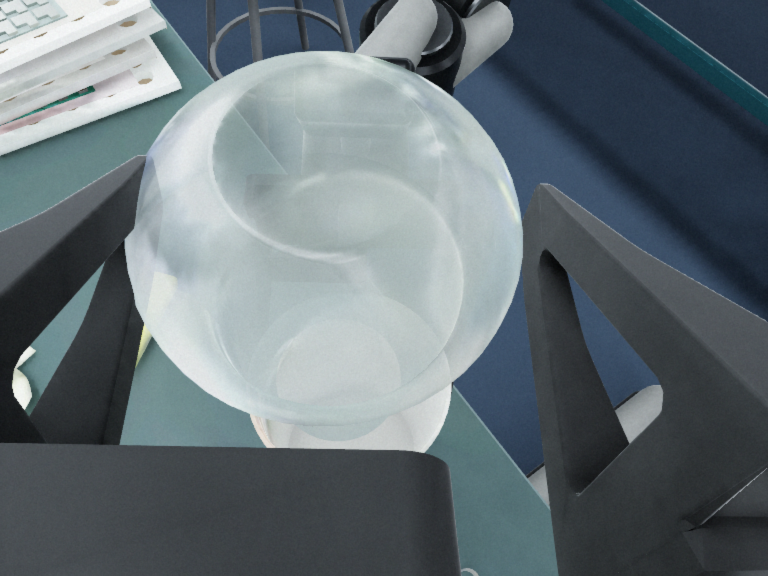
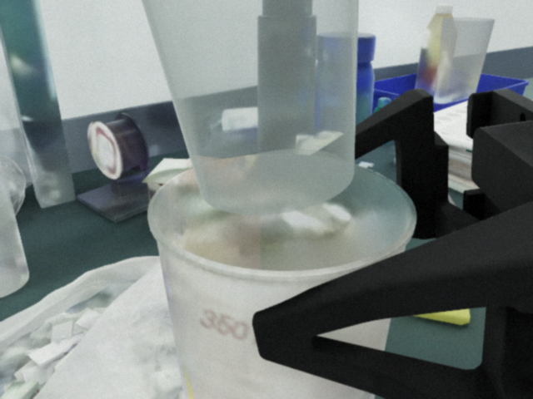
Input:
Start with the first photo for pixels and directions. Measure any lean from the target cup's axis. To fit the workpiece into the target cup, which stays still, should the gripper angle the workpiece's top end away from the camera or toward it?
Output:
Angle the top end 7 degrees away from the camera.
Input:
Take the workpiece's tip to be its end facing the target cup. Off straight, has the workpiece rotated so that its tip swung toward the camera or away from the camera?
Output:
Away from the camera
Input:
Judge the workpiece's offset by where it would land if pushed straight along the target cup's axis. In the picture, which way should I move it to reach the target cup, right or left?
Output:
right
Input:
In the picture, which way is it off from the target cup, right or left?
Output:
left
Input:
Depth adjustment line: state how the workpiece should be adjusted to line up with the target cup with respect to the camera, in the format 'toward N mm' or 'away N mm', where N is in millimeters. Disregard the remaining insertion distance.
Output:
away 1.5 mm
